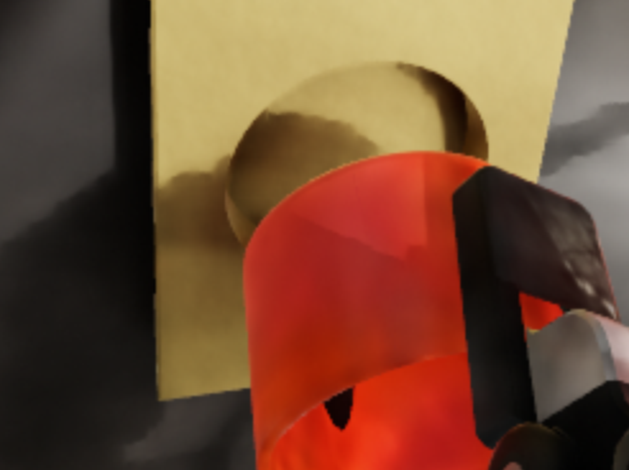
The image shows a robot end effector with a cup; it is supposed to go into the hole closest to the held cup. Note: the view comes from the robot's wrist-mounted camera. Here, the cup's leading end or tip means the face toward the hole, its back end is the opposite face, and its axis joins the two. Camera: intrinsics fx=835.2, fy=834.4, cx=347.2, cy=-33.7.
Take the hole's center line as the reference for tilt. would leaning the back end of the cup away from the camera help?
no
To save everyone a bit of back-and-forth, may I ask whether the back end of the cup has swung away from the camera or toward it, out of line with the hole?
Away
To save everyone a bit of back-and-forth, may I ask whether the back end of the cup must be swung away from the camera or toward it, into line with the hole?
Toward
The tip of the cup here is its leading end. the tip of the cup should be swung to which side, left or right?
left
